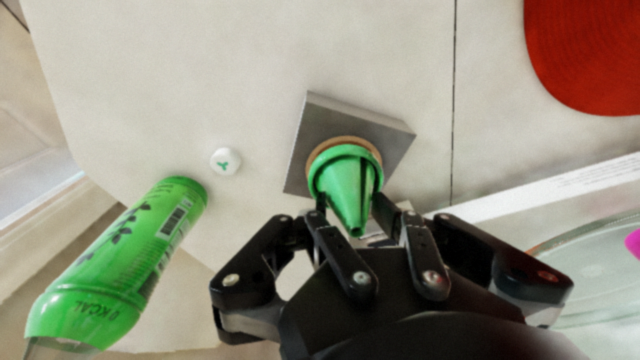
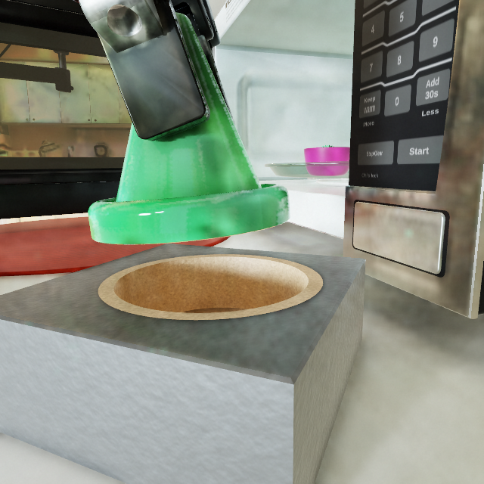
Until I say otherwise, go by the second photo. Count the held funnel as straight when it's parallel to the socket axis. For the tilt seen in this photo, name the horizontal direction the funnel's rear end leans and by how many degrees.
Left, 4°

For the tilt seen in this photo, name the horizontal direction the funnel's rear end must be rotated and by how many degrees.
Right, 4°

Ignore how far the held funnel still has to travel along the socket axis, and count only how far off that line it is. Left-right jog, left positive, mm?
-6.2 mm
